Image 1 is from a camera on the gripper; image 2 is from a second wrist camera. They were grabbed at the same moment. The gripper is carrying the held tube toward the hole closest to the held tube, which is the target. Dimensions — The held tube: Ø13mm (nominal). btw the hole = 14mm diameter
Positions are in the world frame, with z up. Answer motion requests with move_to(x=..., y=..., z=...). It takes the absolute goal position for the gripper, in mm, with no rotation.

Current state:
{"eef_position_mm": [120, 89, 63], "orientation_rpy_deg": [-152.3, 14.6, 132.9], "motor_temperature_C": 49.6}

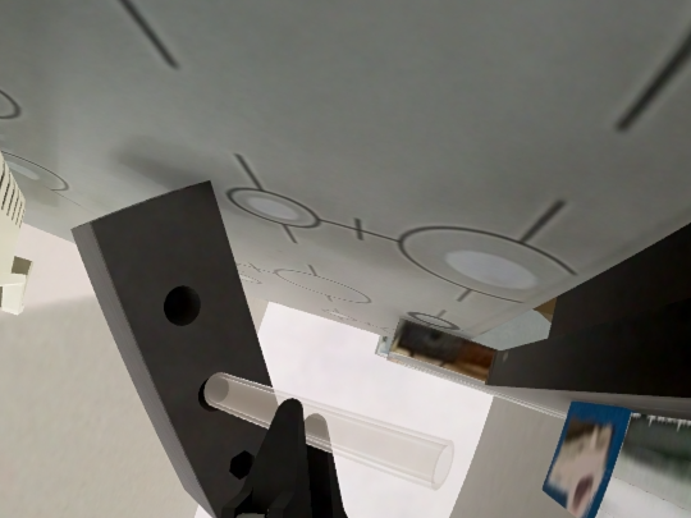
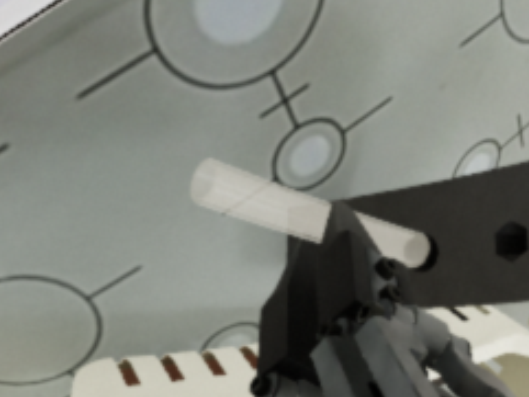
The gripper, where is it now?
[120, 89, 63]
